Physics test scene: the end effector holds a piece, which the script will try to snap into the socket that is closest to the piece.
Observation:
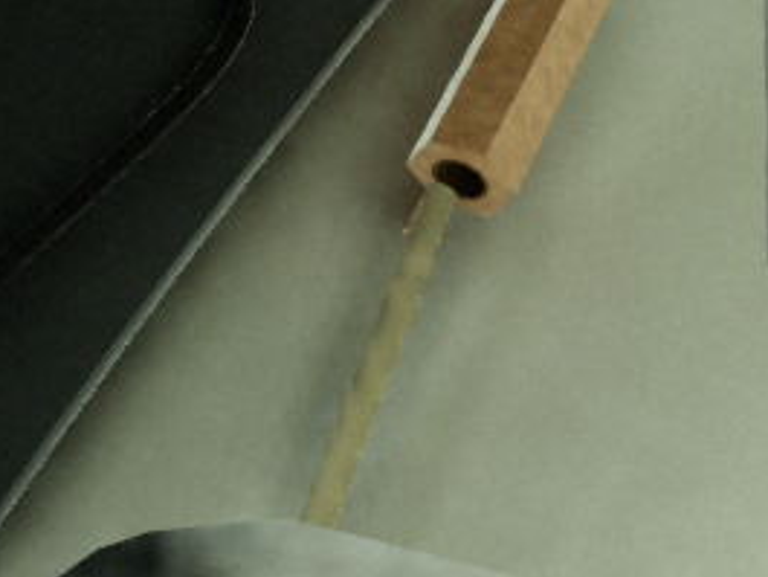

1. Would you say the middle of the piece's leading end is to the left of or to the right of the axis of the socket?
Left

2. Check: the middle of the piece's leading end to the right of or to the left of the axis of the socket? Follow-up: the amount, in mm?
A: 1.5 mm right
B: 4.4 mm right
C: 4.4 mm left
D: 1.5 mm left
D

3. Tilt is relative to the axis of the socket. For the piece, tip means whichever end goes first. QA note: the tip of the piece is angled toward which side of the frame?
Left

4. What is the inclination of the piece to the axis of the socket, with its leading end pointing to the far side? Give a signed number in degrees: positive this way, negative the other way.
-5

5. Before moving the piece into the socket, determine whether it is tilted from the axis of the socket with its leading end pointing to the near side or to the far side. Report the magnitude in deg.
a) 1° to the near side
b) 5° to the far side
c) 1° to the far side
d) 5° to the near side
d

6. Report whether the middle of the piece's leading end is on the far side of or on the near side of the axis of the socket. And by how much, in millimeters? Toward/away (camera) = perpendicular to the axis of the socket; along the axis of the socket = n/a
Far side, 0.8 mm
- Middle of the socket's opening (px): [459, 180]
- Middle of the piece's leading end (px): [442, 191]
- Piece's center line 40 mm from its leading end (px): [351, 432]
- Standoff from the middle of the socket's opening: 2.7 mm
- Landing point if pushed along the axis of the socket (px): [449, 177]
